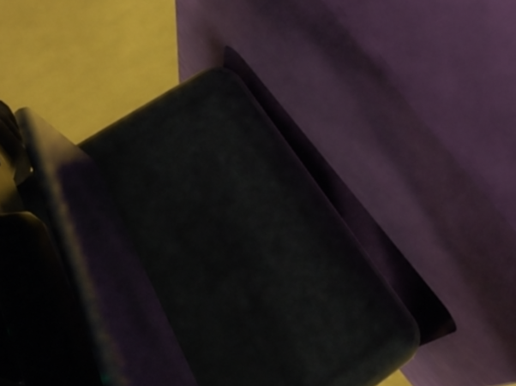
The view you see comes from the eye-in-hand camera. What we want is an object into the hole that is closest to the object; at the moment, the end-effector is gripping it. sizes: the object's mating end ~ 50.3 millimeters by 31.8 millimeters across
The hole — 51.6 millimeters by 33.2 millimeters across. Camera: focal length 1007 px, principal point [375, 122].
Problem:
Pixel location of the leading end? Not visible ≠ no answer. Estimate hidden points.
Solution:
[319, 214]

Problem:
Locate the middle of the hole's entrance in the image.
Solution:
[326, 205]

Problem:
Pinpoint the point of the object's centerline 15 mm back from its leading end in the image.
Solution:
[236, 270]

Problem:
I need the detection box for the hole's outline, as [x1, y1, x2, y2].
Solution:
[219, 36, 463, 349]

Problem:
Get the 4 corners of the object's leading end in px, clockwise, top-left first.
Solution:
[232, 55], [432, 336], [395, 353], [230, 118]

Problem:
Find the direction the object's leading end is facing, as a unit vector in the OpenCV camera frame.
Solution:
[0.80, -0.53, 0.29]

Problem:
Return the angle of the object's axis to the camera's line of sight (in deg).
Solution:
79

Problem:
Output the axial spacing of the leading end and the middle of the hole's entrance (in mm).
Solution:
1.7

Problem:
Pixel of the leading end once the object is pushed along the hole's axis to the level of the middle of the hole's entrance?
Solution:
[328, 208]

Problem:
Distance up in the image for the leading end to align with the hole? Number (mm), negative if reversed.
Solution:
0.4

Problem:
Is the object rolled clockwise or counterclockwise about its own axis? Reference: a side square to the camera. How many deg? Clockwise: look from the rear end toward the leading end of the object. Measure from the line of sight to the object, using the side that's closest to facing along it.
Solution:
7° counterclockwise

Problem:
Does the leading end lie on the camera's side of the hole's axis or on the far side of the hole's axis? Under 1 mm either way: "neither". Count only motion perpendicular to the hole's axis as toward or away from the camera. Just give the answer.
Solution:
neither

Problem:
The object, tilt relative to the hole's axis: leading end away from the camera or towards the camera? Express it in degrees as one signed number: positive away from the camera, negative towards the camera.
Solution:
-1
